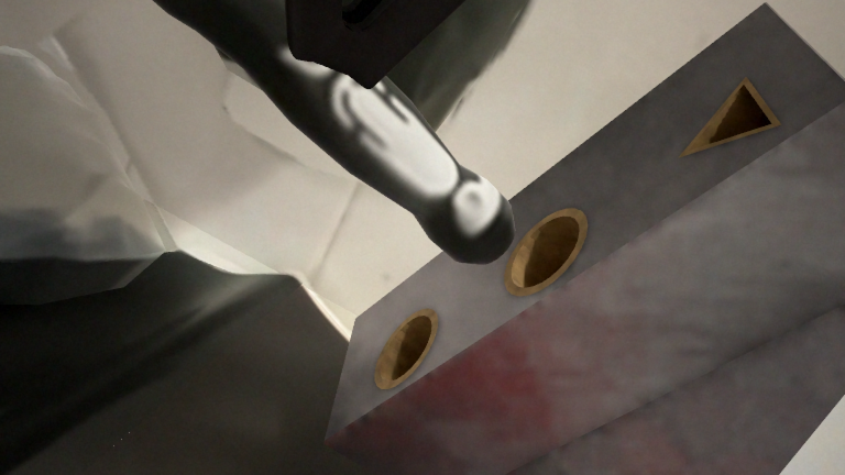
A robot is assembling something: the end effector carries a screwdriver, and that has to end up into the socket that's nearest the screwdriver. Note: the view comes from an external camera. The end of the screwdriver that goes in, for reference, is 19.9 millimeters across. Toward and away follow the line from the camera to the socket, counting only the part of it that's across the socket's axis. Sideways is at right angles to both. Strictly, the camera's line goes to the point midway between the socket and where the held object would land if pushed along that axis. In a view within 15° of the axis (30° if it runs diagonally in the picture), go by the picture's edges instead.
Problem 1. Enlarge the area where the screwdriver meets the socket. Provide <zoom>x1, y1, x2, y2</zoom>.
<zoom>200, 0, 670, 470</zoom>
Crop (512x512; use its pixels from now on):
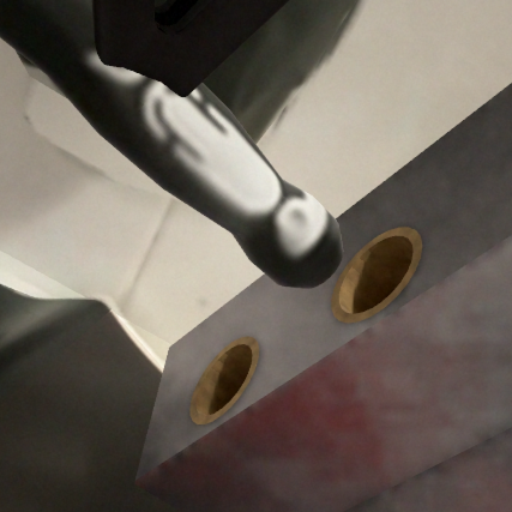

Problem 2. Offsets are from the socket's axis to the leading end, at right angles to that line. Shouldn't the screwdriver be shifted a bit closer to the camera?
Yes

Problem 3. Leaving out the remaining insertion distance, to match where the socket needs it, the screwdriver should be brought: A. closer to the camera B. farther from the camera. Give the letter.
A

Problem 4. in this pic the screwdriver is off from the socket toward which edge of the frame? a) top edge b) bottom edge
b

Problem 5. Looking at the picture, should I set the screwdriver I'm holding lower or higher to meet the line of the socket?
higher

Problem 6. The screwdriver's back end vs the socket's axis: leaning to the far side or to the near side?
Near side

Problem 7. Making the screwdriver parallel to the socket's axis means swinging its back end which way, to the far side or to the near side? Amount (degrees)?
Far side, 9°
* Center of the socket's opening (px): [374, 273]
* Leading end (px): [318, 263]
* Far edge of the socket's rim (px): [357, 259]
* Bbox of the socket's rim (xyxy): [339, 235, 413, 313]
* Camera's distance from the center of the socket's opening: 17.0 cm
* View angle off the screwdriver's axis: 55°
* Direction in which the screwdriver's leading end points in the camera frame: [0.66, 0.57, 0.50]
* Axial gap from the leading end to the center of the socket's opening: 10.9 mm
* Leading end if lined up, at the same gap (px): [342, 245]
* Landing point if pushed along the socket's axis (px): [350, 290]
